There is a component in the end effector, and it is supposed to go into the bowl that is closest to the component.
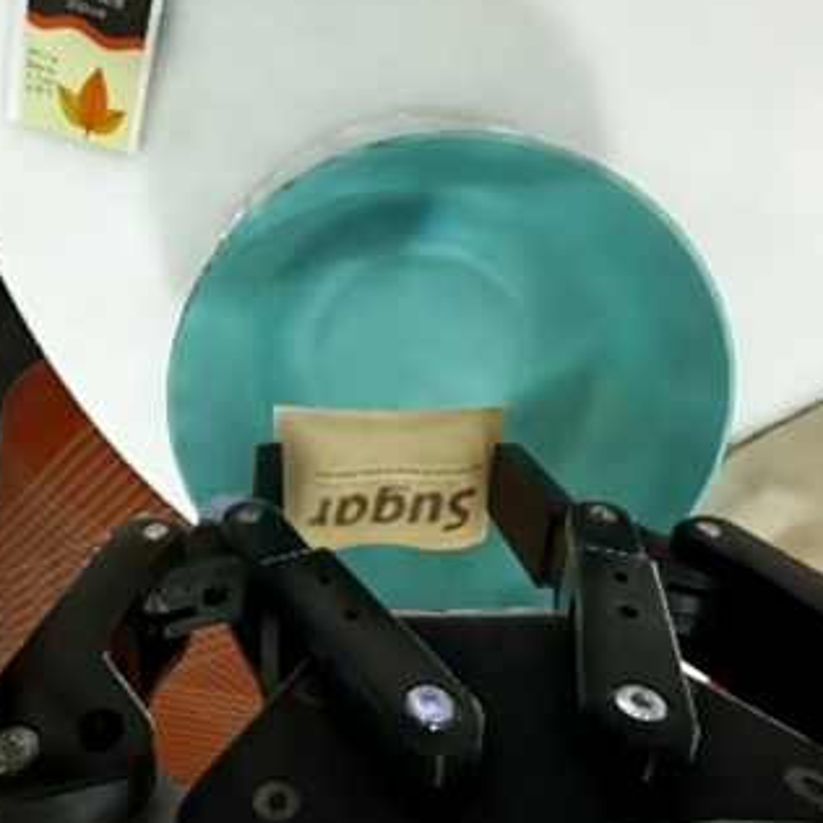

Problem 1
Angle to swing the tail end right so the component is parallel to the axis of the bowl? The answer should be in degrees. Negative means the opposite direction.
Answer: -8

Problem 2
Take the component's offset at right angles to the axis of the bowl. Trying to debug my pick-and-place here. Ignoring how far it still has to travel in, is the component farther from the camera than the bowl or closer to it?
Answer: Farther

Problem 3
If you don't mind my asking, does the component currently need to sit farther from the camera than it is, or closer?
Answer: closer
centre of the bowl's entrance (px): (436, 431)
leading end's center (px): (383, 486)
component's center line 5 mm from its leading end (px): (386, 494)
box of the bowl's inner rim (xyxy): [171, 140, 728, 642]
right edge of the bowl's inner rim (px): (735, 385)
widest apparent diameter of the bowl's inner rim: 558 px
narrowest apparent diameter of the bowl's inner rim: 501 px
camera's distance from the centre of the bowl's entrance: 19.0 cm
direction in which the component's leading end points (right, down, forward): [-0.03, -0.35, 0.94]
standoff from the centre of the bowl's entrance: 20.5 mm
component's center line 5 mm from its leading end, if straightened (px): (384, 495)
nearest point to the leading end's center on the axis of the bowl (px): (444, 463)
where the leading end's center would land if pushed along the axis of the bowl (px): (381, 453)
